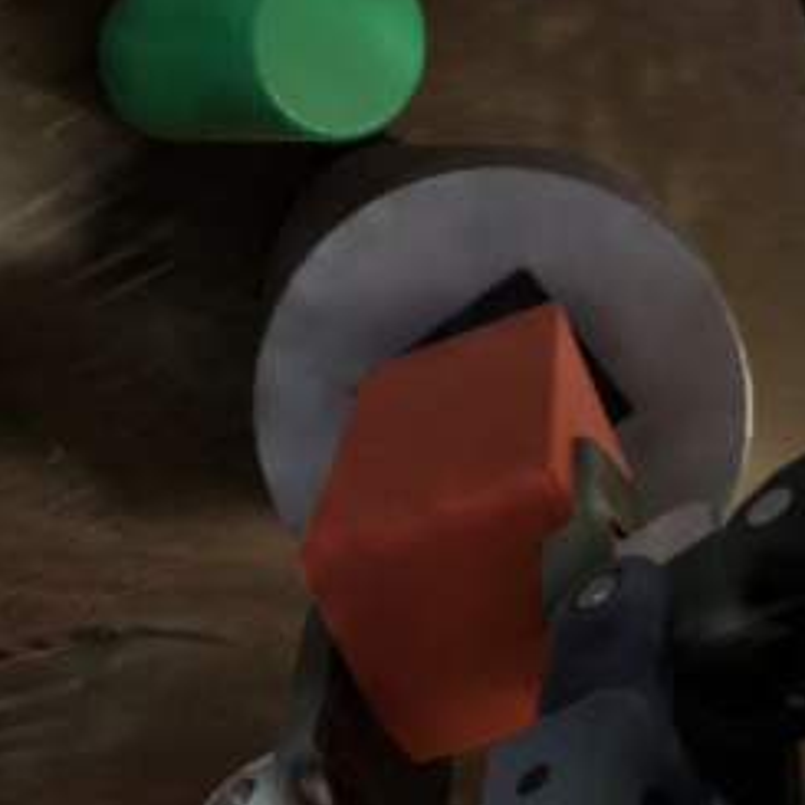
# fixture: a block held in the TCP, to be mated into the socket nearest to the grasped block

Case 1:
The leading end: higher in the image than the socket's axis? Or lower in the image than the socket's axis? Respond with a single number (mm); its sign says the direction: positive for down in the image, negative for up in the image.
-0.1

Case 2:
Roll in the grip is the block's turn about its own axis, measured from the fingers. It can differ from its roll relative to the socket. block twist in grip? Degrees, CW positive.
+14°

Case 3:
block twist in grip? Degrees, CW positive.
+14°

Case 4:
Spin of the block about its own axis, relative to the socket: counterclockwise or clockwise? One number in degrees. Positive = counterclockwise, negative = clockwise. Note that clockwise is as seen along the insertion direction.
-15

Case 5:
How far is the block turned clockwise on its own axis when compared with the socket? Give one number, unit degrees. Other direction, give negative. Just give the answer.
15

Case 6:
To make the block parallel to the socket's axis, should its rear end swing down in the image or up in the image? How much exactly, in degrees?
Up, 7°

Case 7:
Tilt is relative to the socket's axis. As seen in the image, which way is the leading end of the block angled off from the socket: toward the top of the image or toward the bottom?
top

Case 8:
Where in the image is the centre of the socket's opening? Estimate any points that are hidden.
[500, 417]

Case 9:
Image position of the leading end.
[498, 424]

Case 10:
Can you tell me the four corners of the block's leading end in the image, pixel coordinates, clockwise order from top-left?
[361, 366], [558, 296], [633, 479], [441, 544]

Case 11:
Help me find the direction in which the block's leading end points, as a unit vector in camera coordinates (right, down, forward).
[0.07, -0.11, 0.99]

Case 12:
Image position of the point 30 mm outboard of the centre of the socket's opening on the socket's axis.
[488, 476]

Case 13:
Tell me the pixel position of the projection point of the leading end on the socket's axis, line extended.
[499, 424]

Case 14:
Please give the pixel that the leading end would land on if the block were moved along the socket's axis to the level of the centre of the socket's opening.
[500, 417]
